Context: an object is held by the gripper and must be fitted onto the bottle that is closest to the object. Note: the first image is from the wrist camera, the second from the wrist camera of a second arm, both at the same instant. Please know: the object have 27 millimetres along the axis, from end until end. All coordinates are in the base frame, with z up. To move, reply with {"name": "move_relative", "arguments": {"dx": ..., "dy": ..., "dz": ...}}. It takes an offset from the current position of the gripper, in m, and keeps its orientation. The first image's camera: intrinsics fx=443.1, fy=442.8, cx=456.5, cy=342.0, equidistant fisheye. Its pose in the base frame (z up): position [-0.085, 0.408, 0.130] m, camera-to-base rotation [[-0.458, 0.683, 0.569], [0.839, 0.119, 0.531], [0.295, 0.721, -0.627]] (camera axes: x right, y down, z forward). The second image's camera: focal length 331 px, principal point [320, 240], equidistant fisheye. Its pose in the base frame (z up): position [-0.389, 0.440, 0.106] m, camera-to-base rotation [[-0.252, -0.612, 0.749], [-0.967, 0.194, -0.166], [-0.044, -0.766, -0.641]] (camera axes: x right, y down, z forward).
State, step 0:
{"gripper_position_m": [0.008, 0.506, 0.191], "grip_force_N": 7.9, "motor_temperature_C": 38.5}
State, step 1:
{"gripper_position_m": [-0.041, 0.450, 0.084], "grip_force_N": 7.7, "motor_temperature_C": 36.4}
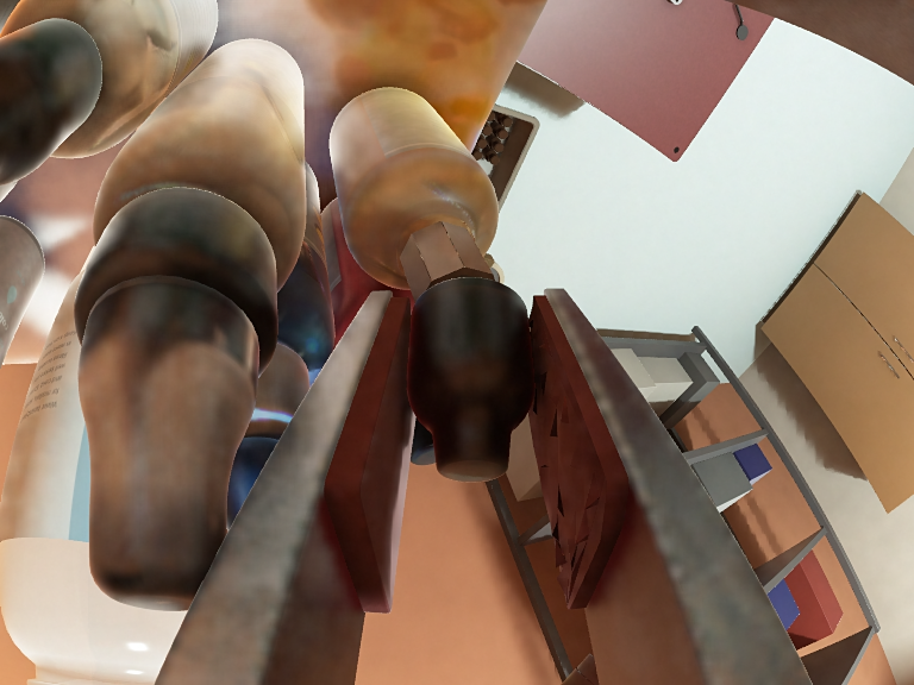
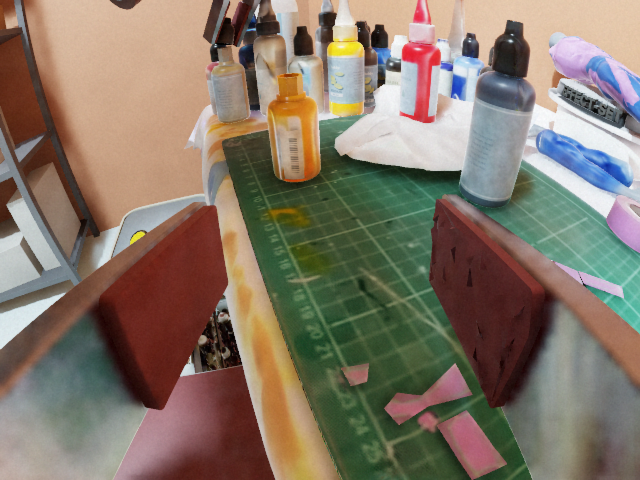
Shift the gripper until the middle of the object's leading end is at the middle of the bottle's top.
{"name": "move_relative", "arguments": {"dx": 0.000, "dy": -0.001, "dz": -0.004}}
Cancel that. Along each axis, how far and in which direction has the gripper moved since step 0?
[-0.049, -0.056, -0.107]
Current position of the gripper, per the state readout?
[-0.041, 0.450, 0.084]
